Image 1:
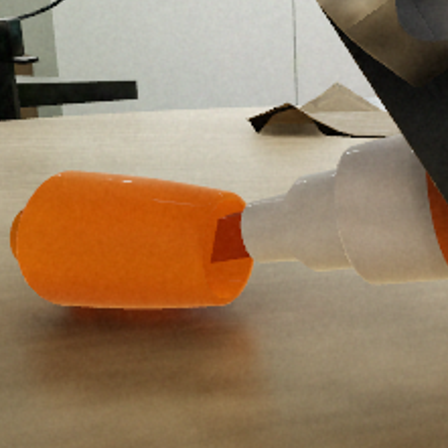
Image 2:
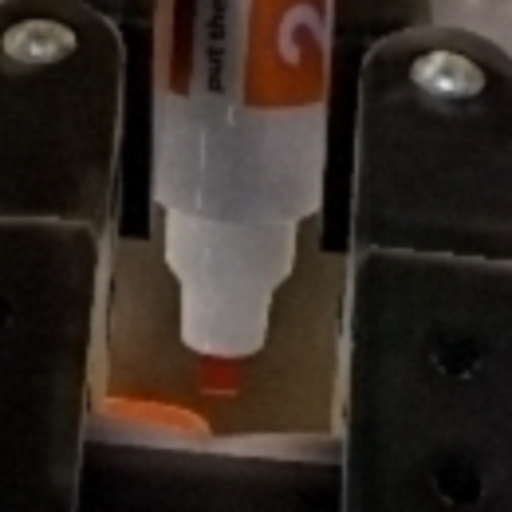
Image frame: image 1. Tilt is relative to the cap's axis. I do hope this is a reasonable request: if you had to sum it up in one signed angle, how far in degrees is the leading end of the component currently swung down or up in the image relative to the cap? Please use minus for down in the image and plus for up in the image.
-11°
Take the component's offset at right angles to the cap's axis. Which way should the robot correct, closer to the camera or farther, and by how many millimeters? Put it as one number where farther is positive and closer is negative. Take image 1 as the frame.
+8.4 mm
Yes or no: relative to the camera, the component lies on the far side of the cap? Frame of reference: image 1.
No
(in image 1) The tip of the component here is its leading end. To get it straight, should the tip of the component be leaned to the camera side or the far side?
Lean it 3° to the camera side.
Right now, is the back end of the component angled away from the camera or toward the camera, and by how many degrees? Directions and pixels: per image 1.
Toward the camera, 3 degrees
